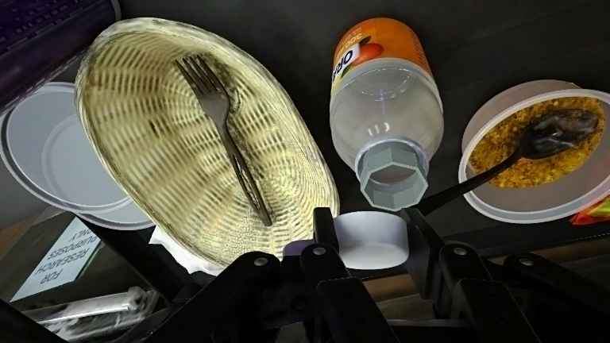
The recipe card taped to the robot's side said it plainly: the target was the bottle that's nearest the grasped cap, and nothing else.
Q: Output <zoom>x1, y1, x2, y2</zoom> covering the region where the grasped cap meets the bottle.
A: <zoom>280, 100, 510, 330</zoom>
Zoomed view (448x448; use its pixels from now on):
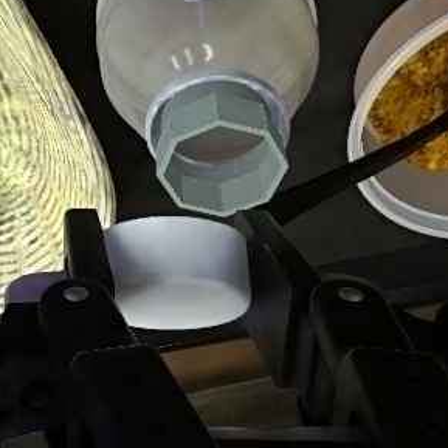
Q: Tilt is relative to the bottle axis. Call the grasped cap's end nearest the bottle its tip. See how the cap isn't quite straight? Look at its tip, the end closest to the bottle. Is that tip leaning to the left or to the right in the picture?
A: Right
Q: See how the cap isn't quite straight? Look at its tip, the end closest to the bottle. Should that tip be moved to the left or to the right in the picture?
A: Left
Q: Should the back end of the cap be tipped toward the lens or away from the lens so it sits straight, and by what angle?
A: Toward the lens, 21.4°
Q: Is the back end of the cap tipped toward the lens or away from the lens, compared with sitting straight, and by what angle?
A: Away from the lens, 21.4°
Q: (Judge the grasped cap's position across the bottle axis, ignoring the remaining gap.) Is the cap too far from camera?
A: Yes
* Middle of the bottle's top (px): x=222, y=171
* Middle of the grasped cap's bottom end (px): x=167, y=247
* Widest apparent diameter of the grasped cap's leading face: 157 px
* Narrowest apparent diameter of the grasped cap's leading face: 58 px
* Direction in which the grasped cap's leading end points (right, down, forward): [0.05, -0.87, 0.50]
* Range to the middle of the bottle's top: 17.2 cm
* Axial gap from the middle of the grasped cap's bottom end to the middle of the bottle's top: 1.29 cm
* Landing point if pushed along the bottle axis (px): x=165, y=206
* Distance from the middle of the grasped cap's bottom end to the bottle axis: 1.63 cm
